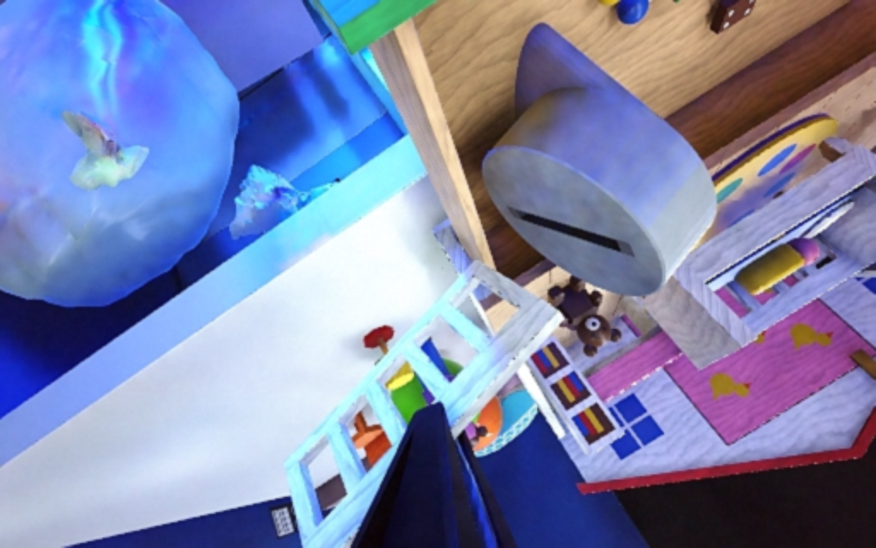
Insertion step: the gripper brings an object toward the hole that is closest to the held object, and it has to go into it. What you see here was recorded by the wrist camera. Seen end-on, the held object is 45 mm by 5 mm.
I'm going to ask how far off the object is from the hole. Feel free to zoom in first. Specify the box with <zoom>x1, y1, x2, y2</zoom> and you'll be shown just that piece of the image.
<zoom>230, 78, 700, 548</zoom>
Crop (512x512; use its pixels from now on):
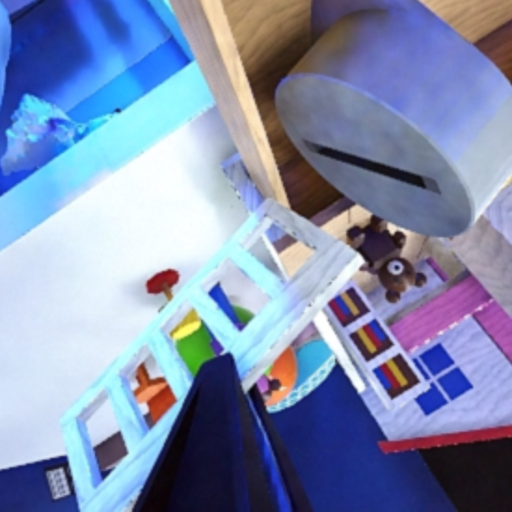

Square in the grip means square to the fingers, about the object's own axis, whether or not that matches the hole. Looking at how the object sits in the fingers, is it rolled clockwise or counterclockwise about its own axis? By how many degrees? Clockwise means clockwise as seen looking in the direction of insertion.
Counterclockwise, 2 deg

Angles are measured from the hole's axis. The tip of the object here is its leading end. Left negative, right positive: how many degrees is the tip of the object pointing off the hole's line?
3°

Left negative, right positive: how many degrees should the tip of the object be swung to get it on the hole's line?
-3°

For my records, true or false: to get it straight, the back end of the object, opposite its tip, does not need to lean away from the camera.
True
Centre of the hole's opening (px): (362, 163)
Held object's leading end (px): (311, 224)
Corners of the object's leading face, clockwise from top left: (268, 196), (358, 251), (365, 261), (275, 204)
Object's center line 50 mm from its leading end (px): (201, 343)
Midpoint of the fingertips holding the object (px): (223, 362)
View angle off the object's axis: 80 deg
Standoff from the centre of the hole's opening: 26 mm
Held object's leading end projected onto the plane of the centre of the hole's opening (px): (362, 163)
